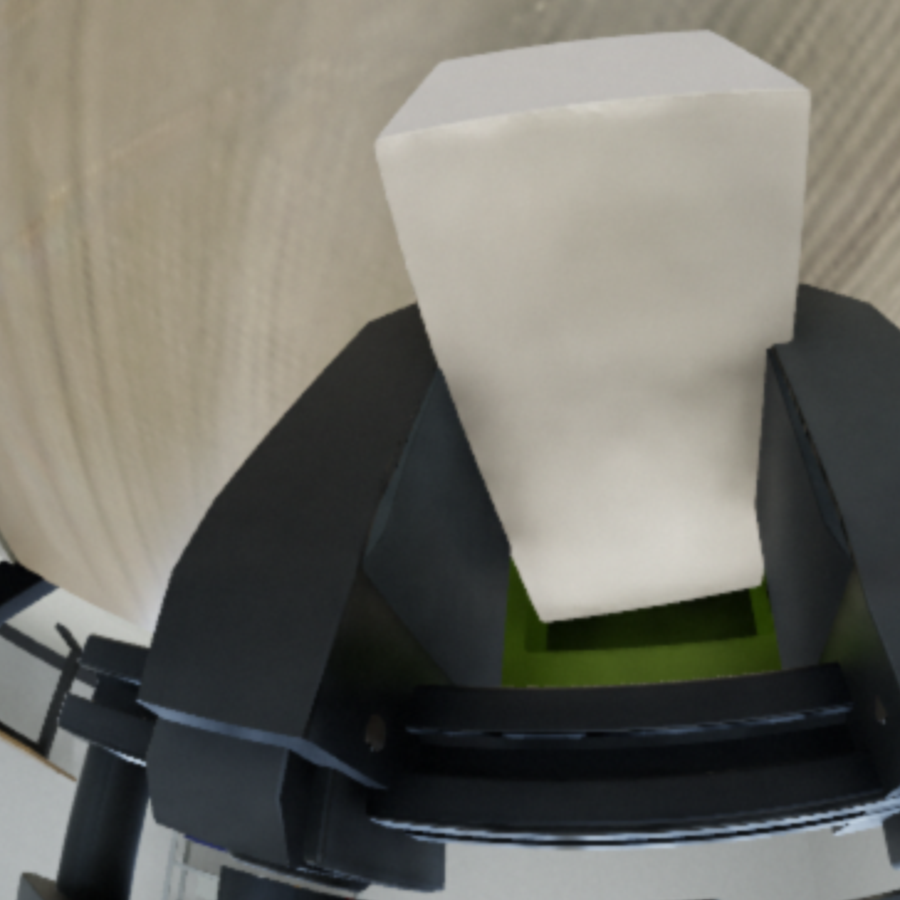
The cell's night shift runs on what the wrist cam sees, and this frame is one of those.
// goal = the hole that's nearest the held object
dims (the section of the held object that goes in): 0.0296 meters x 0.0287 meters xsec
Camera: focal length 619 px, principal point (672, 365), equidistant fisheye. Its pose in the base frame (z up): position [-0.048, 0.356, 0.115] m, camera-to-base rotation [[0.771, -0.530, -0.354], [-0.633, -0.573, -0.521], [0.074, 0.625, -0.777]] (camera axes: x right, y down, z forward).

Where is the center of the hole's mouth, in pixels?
(642, 547)

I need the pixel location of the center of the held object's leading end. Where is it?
(636, 525)

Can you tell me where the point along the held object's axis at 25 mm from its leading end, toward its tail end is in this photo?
(619, 398)

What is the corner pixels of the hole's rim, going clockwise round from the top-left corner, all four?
(537, 473), (738, 457), (774, 633), (524, 652)

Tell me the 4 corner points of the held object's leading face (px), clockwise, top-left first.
(533, 468), (713, 440), (762, 589), (541, 627)

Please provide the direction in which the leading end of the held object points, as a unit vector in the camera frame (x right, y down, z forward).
[0.04, 0.77, 0.63]

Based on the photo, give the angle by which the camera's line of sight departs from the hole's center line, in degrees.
34°

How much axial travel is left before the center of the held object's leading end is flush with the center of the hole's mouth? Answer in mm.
0.9 mm

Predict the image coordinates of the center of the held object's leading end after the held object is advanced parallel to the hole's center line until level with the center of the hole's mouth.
(637, 529)

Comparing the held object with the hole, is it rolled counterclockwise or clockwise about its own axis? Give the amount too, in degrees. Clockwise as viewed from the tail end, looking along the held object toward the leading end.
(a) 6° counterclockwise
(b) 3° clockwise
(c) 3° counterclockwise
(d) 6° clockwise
a

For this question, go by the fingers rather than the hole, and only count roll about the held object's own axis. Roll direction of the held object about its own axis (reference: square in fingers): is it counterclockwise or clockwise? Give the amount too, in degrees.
counterclockwise, 7°

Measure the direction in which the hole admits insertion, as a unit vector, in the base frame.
[-0.61, -0.79, 0.00]

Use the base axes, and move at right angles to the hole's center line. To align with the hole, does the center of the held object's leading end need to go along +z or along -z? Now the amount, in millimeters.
+z, 3.4 mm

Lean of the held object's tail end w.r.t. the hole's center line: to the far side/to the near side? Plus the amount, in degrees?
0°

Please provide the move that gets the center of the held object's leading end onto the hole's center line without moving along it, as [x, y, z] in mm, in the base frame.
[0.5, -0.4, 3.4]

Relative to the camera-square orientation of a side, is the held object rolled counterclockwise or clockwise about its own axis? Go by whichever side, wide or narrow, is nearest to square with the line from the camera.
counterclockwise

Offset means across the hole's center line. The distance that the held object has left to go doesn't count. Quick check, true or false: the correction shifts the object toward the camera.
True

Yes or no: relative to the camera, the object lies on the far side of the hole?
Yes
